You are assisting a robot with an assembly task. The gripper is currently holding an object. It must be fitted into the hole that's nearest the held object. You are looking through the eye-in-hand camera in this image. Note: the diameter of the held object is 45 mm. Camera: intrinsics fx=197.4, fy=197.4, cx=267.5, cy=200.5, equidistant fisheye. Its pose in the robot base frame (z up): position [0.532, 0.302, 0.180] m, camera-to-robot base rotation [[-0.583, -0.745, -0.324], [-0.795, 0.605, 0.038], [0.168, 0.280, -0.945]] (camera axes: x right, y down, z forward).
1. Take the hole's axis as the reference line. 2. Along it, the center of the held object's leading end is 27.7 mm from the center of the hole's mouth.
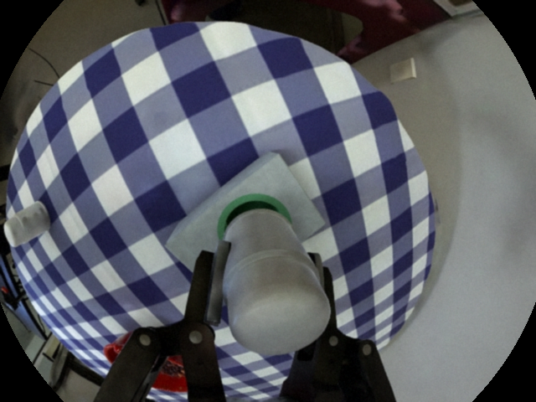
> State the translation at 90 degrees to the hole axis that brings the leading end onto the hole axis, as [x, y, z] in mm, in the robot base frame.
[-2.8, 1.8, 0.0]

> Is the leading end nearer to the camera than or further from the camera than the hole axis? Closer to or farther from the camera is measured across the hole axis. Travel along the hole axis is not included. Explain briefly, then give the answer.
Leading end at (259, 244), hole at (255, 230)
Gap along the axis ≈ 27.7 mm
Pushed straight in, it lands at (254, 226)
Its miss has a component of 4.0 px nearer to the camera
Scale that way ≈ 1.23 px/mm
Offset = 4.0 / 1.23 = 3.3 mm
Answer: Nearer

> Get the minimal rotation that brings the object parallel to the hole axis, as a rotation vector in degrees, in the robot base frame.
[-2, -5, 0]

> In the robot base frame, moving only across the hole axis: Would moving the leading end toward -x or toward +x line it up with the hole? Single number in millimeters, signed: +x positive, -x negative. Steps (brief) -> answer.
Move to the right ≈ -0.5 mm, along [-0.41, -0.91, 0.00]
Move further from the camera ≈ 3.3 mm, along [-0.91, 0.41, 0.00]
x: -0.5 × -0.41 + 3.3 × -0.91 = -2.8 mm
Answer: -2.8

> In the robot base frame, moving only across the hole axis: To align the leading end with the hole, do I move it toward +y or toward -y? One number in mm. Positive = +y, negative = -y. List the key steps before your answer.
Move to the right ≈ -0.5 mm, along [-0.41, -0.91, 0.00]
Move further from the camera ≈ 3.3 mm, along [-0.91, 0.41, 0.00]
y: -0.5 × -0.91 + 3.3 × 0.41 = 1.8 mm
Answer: 1.8

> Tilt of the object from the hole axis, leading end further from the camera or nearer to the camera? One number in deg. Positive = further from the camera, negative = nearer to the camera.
5

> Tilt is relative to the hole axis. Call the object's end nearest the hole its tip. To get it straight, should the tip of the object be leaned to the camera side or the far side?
Lean it 5° to the camera side.
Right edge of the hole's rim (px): (284, 222)
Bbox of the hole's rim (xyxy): [224, 200, 285, 256]
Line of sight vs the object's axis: 25°
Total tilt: 5°
